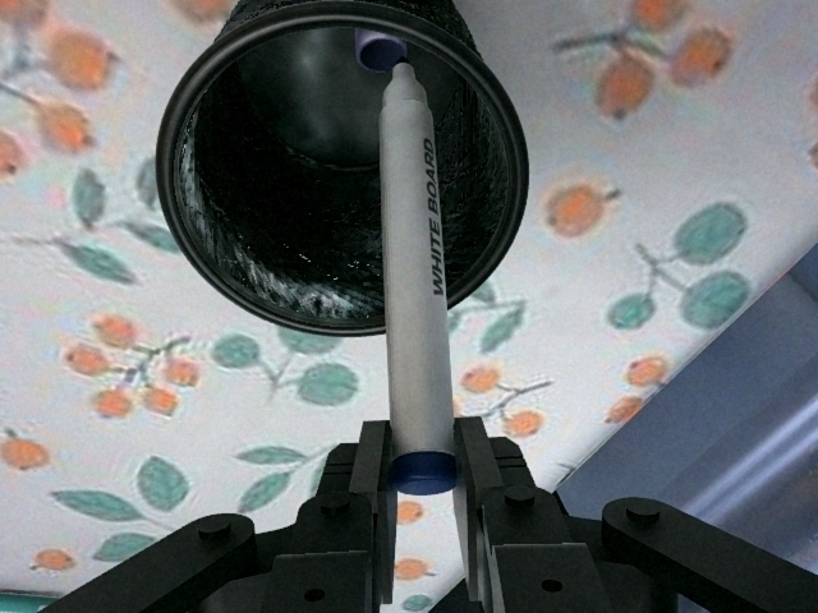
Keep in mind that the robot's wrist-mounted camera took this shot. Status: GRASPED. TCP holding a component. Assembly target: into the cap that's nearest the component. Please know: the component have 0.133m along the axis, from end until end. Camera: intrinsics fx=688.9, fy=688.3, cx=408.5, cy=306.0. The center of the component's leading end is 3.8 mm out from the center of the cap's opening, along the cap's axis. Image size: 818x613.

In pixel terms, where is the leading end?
[402, 58]
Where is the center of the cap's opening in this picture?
[381, 56]
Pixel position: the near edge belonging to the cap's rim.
[380, 40]
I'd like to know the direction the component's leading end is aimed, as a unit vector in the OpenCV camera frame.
[-0.04, -0.86, 0.51]
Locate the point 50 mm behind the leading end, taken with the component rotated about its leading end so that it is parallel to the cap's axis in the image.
[414, 202]
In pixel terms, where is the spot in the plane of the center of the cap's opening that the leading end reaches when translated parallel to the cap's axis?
[401, 48]
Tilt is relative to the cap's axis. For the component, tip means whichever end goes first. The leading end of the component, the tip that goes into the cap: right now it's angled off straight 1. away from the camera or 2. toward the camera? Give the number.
1
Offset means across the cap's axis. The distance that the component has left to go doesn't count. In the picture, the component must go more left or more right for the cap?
More left
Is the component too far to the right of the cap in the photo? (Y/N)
Y
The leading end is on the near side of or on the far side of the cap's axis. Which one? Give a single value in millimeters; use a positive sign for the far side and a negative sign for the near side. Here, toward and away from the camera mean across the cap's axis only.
-3
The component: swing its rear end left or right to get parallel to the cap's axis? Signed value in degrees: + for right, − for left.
1
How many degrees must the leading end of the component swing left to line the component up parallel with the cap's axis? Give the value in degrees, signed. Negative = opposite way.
1
